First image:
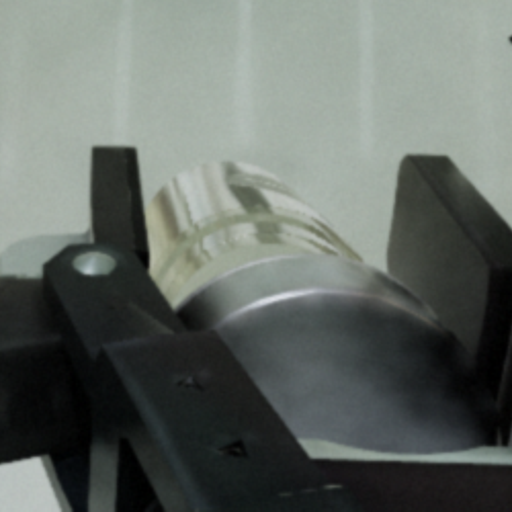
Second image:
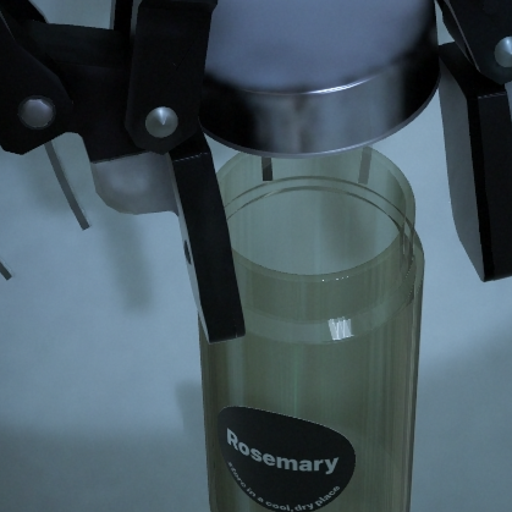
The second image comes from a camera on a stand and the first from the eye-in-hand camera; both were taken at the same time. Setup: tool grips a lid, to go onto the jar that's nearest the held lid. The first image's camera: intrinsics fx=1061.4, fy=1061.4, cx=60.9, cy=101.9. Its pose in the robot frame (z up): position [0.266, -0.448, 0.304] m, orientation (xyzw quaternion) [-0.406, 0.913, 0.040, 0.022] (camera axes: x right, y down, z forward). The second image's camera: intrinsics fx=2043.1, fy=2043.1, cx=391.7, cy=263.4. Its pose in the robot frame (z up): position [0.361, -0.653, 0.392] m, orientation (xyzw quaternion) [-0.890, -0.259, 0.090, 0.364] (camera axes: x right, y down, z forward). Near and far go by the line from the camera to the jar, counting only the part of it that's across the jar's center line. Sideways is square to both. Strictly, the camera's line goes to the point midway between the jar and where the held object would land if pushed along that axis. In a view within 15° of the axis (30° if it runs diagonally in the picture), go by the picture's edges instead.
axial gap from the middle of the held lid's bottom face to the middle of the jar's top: 30.5 mm
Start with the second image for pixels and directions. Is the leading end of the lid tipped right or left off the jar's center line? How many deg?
6° right
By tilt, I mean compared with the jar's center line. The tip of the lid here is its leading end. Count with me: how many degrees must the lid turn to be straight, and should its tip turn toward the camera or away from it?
5 degrees, away from the camera.
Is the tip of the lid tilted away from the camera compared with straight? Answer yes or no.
no
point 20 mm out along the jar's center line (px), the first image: (287, 390)
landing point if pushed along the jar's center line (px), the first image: (269, 347)
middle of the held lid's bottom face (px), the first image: (296, 412)
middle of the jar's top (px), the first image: (270, 350)
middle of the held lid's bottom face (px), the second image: (311, 78)
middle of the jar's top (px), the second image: (309, 204)
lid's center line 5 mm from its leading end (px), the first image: (305, 429)
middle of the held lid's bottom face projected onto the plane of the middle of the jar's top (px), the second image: (311, 206)
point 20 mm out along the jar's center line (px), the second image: (309, 122)
